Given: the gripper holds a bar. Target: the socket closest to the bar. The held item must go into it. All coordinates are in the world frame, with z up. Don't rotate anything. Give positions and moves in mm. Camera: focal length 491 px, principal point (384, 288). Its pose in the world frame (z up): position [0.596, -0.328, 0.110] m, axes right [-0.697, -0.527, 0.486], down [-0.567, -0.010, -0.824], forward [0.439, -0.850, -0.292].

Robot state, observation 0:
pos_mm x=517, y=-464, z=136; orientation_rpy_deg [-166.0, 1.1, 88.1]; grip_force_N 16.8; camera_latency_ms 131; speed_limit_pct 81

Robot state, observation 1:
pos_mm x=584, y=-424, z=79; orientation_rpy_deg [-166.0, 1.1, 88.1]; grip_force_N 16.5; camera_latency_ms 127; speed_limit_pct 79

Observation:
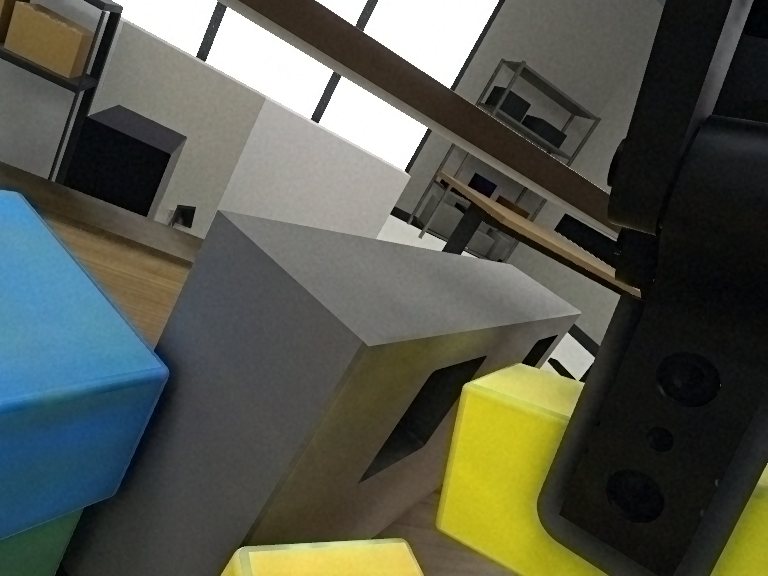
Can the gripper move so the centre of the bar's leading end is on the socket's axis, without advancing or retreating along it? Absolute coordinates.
x=584, y=-424, z=75

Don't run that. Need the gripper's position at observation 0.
x=517, y=-464, z=136

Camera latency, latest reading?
127 ms
